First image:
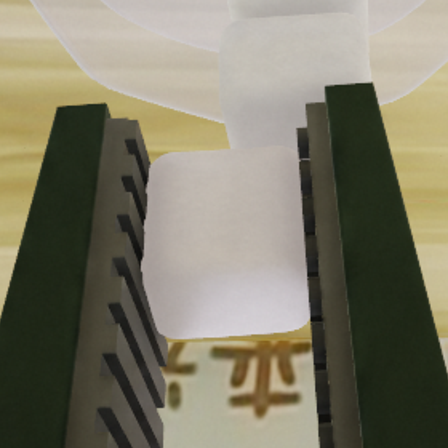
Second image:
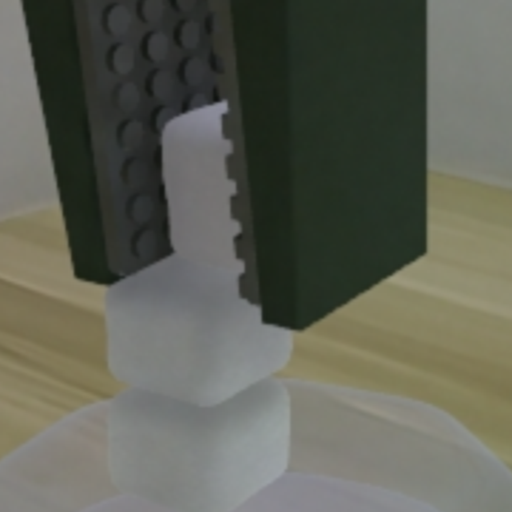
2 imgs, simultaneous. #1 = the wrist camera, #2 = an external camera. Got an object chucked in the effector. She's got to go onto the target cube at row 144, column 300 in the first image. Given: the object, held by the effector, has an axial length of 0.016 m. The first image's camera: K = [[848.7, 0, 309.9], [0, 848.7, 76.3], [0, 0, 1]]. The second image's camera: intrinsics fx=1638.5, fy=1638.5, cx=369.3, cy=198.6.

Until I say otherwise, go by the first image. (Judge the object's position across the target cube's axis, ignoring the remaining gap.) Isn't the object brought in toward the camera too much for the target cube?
No
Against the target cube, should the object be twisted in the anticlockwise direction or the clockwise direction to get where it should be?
anticlockwise
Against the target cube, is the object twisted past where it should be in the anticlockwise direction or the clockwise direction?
clockwise
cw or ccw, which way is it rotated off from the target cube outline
cw
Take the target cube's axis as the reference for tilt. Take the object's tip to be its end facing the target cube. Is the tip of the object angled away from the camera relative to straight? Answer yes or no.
yes
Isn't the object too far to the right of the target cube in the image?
No
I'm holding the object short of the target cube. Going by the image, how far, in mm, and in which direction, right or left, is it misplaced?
7.6 mm, left
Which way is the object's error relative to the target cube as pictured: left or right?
Left
